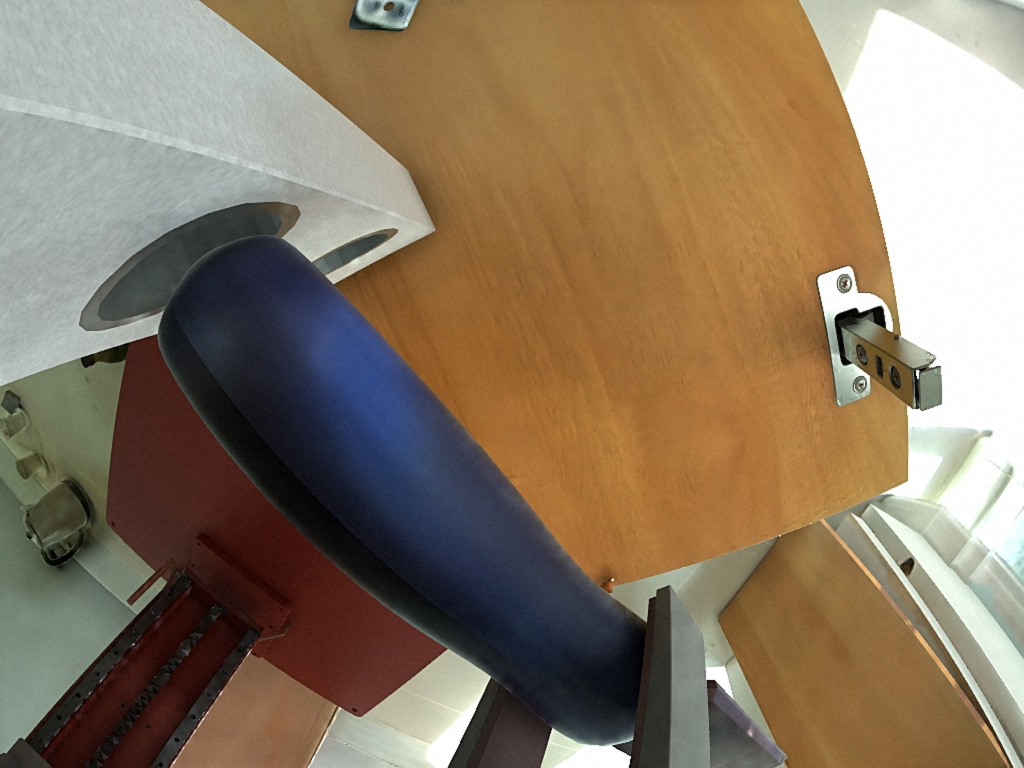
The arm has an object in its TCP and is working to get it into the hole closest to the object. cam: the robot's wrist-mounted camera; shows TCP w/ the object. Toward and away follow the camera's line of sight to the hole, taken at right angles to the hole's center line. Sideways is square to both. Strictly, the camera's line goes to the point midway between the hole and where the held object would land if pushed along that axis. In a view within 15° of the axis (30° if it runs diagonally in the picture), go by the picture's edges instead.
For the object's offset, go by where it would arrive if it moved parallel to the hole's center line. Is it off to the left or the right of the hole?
right
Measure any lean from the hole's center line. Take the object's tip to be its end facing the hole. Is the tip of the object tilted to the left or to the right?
The tip is tilted to the left.
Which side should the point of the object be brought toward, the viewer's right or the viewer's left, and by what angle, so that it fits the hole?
The viewer's right, 13°
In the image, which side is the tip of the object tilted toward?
Left
